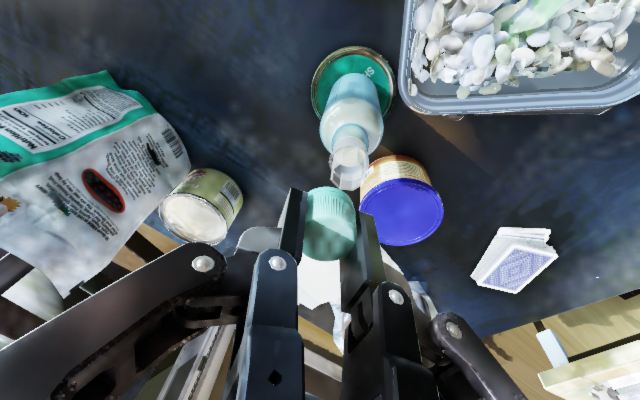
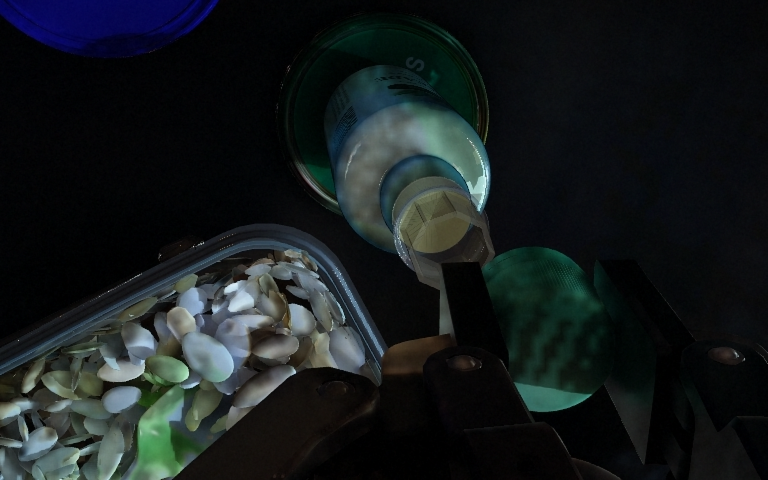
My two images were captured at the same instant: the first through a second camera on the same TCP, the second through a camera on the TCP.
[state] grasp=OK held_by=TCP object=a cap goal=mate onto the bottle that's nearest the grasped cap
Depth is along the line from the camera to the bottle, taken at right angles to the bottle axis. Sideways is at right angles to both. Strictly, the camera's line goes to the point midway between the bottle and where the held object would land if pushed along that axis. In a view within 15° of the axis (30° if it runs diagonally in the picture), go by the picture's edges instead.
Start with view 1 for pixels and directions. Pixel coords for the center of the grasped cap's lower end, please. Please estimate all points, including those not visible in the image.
(326, 209)
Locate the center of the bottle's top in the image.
(348, 175)
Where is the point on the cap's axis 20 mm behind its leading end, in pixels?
(325, 239)
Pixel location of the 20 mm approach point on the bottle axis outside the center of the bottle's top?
(346, 196)
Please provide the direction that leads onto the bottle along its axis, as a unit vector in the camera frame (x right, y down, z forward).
[0.12, -0.58, 0.80]
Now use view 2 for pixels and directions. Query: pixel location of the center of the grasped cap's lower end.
(528, 303)
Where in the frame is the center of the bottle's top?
(452, 252)
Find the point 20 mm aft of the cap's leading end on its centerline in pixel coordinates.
(548, 351)
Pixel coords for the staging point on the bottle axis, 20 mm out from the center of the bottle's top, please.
(468, 284)
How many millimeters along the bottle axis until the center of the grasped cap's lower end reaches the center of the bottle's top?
34.9 mm
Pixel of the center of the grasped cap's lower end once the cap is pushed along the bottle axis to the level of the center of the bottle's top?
(490, 246)
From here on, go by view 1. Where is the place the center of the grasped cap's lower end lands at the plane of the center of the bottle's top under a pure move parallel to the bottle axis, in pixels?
(332, 171)
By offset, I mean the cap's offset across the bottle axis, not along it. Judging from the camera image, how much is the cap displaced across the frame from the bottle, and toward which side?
9.0 mm toward the left
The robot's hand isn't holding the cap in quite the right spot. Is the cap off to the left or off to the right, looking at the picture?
It's off to the left.
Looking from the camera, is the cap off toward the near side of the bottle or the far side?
Near side
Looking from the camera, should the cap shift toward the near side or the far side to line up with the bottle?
Far side
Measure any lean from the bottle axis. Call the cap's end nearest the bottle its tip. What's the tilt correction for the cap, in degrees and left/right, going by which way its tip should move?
5° right
